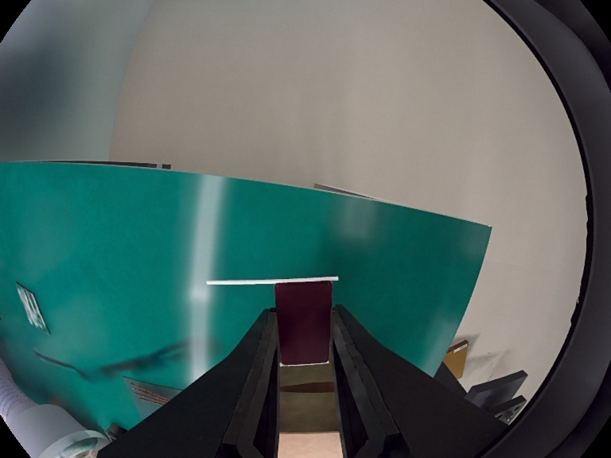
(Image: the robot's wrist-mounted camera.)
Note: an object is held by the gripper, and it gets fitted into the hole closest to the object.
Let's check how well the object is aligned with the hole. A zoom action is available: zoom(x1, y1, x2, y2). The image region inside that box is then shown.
zoom(80, 158, 380, 458)
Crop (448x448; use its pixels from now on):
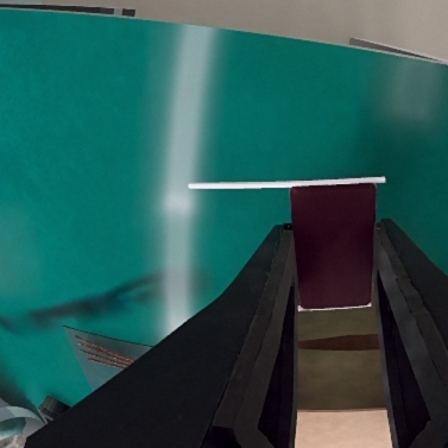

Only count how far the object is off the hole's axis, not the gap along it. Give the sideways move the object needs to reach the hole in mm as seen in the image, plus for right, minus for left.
+16.4 mm

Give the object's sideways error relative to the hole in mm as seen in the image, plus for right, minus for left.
-16.4 mm

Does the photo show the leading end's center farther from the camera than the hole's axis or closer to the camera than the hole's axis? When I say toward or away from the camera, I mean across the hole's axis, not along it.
Closer

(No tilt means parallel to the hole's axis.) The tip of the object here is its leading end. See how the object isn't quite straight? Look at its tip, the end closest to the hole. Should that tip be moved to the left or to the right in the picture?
Left
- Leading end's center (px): (297, 309)
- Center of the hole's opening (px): (345, 342)
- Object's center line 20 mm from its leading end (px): (292, 258)
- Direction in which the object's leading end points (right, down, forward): [0.02, 0.98, 0.20]
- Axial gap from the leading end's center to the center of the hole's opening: 27.5 mm
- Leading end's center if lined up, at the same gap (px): (350, 289)
